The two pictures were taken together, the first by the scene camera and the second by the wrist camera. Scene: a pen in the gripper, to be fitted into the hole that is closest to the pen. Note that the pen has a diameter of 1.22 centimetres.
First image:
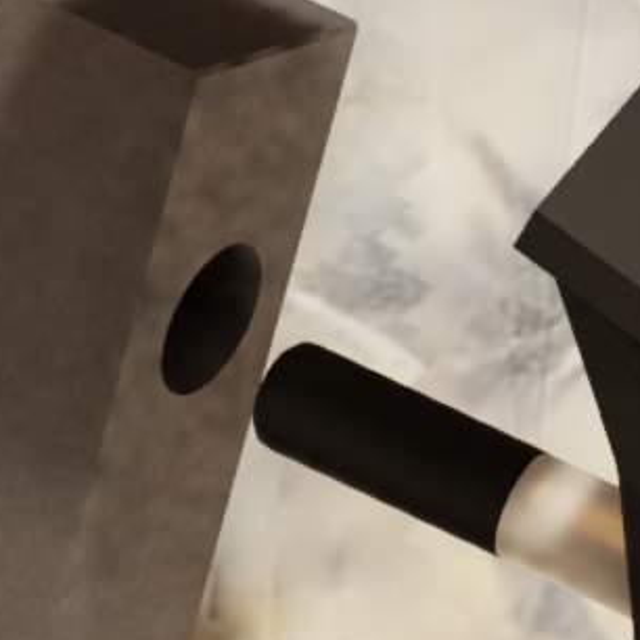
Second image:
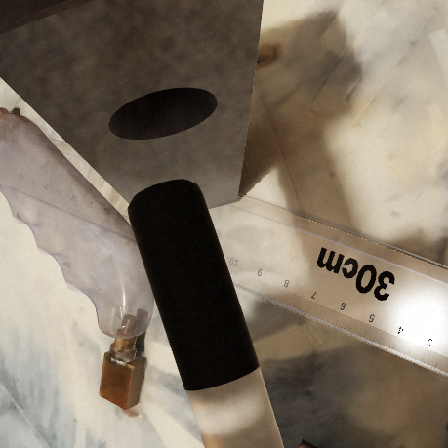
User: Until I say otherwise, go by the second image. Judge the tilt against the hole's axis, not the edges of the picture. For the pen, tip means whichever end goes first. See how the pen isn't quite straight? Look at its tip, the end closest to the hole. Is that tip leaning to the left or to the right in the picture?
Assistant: Left

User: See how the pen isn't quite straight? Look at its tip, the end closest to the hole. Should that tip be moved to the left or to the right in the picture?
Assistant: Right

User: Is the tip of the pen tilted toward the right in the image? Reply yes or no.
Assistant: no

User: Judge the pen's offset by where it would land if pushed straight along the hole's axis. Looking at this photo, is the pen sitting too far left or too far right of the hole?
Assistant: It's sitting too far left.

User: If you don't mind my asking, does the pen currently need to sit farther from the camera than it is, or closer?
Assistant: closer

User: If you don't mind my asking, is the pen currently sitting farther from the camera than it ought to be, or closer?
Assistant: farther

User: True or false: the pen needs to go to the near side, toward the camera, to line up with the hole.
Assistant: True
